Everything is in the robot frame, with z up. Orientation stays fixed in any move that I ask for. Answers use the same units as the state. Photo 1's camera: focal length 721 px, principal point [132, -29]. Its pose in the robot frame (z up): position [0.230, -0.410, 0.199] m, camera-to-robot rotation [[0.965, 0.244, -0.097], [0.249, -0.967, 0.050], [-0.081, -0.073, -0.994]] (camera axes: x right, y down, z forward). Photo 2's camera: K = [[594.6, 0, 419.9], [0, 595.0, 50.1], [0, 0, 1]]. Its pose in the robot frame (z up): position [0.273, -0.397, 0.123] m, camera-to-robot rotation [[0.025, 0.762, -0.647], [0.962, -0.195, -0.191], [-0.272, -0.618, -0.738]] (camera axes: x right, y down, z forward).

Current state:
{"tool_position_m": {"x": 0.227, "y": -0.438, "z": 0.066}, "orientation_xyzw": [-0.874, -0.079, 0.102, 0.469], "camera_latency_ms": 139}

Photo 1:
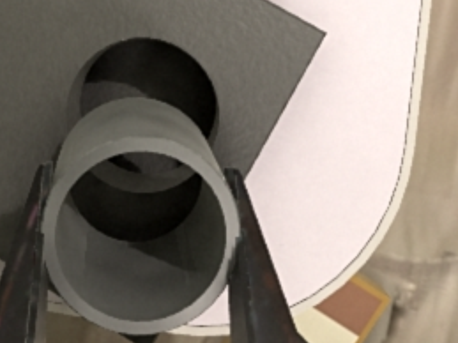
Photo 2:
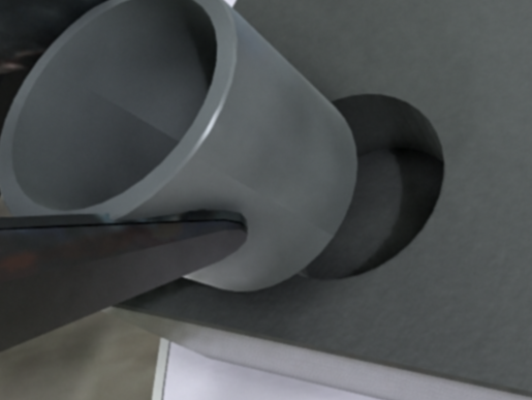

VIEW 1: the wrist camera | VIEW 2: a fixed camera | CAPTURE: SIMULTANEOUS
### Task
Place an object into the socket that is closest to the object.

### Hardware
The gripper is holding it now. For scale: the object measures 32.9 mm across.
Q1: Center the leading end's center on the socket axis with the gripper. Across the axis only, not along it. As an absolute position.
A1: {"x": 0.225, "y": -0.426, "z": 0.066}
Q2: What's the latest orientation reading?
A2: [-0.874, -0.079, 0.102, 0.469]
